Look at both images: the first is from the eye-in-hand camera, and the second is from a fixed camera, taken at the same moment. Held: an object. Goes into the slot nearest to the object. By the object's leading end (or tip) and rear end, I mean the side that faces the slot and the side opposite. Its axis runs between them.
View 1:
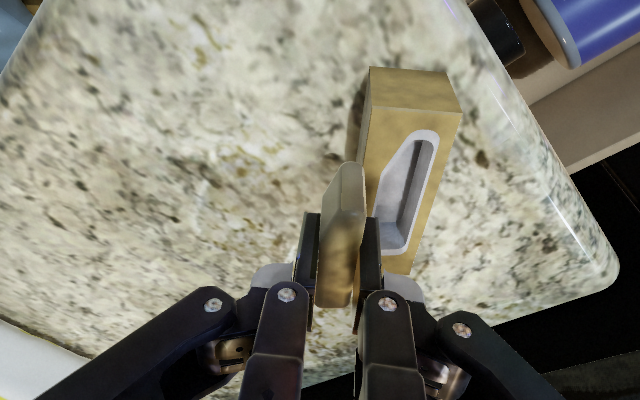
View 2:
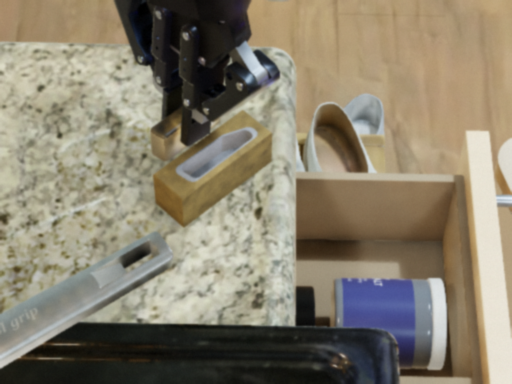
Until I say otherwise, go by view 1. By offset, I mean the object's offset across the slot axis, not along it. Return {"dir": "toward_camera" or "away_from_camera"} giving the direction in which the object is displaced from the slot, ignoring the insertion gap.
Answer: {"dir": "away_from_camera"}
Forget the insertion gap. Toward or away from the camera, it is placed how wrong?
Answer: Too far away from the camera
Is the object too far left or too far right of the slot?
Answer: left
